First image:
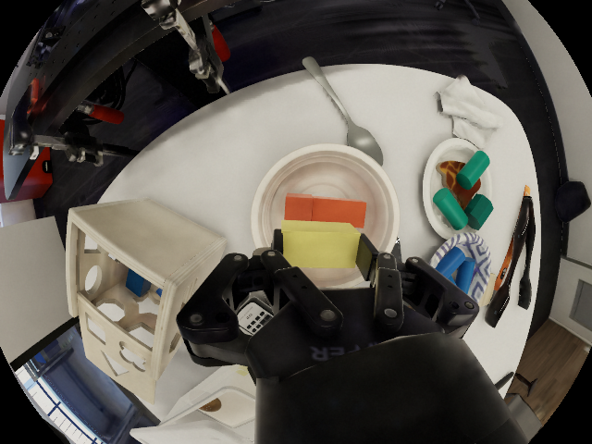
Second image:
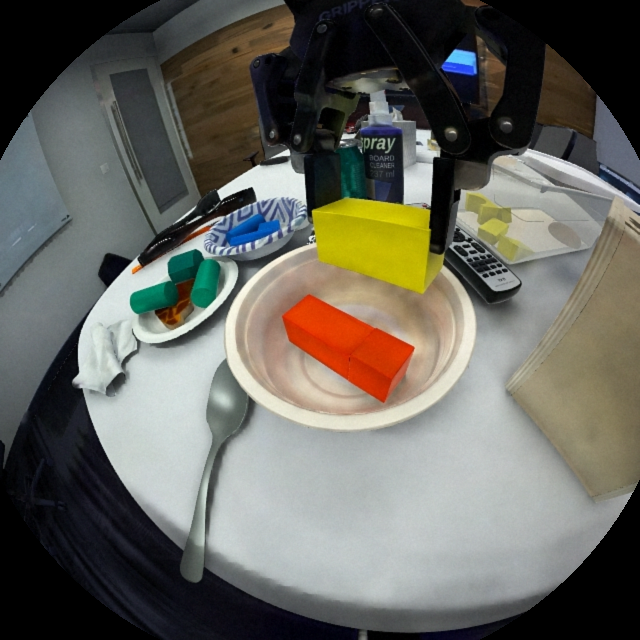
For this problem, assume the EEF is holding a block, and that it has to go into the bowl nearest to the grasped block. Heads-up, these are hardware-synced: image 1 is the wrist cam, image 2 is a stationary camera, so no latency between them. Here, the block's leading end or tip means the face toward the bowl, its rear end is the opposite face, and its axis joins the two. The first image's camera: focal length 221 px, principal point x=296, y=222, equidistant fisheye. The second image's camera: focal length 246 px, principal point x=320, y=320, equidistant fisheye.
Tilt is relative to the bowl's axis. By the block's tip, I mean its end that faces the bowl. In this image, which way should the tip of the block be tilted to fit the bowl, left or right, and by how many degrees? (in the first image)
Right, 3.4 degrees
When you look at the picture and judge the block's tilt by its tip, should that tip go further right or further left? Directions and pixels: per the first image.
The tip should go further right.
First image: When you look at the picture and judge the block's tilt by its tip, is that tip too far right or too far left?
The tip is too far left.
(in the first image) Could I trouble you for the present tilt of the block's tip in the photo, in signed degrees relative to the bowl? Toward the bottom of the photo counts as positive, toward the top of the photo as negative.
-6.6°
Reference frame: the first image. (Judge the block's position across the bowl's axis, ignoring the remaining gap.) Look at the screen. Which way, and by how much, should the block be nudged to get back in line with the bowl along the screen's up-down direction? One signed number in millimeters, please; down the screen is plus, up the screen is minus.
-9.0 mm
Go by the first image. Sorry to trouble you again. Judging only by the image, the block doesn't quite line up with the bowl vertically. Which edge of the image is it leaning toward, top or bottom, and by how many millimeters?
Bottom, 9.0 mm
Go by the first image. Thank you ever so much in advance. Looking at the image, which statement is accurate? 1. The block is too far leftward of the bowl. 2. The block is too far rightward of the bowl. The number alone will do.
1
